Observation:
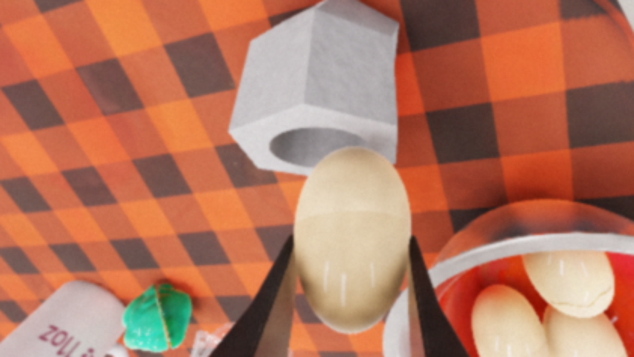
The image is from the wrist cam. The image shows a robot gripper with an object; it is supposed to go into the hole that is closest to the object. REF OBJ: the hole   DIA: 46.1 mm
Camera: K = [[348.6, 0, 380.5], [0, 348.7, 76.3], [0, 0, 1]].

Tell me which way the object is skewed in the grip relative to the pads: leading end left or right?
Left
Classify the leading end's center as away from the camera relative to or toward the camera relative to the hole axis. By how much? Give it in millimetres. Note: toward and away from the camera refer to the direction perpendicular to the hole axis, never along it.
Toward, 9.6 mm
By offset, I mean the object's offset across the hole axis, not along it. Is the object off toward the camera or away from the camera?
toward the camera
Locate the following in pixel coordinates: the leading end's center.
(354, 150)
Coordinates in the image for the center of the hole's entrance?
(320, 150)
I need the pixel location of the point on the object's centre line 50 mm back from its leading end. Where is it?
(352, 281)
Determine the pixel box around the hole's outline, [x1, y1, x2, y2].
[269, 127, 370, 168]
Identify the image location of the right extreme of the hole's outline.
(369, 151)
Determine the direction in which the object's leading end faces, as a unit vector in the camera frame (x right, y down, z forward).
[-0.03, -0.82, 0.57]
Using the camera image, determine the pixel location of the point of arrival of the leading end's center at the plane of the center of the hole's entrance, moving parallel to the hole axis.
(354, 142)
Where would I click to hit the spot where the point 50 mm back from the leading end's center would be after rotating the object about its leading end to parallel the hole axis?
(352, 280)
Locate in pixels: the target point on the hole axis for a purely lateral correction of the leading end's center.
(319, 157)
